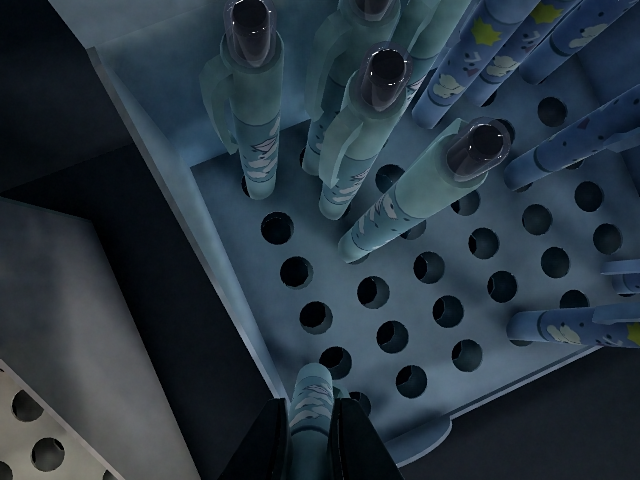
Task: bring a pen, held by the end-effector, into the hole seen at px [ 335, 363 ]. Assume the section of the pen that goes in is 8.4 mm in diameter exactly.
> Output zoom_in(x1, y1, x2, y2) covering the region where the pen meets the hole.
zoom_in(250, 320, 370, 440)
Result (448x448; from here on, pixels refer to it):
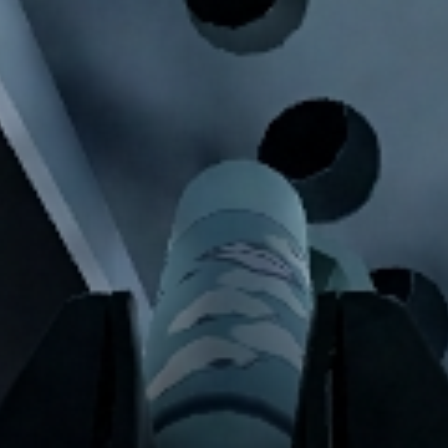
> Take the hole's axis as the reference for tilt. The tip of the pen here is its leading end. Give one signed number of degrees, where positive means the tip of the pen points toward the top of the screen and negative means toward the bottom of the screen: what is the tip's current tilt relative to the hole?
-2
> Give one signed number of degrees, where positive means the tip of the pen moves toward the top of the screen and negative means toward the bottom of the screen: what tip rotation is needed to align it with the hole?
2
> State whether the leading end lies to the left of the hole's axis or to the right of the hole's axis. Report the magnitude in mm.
Left, 7.3 mm
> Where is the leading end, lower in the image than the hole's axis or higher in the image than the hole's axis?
Lower
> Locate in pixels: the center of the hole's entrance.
(319, 161)
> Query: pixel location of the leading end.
(241, 200)
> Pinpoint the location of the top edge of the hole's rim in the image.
(319, 97)
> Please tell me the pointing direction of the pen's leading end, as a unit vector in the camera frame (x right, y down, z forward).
[0.00, 0.07, 1.00]
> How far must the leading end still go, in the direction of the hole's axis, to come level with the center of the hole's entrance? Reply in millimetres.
Can't tell exactly when looking along the axis: about 0 to 19 mm. A side view would help.
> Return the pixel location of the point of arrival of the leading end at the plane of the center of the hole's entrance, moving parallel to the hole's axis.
(240, 198)
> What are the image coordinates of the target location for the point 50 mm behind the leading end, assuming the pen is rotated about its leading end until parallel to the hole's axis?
(290, 348)
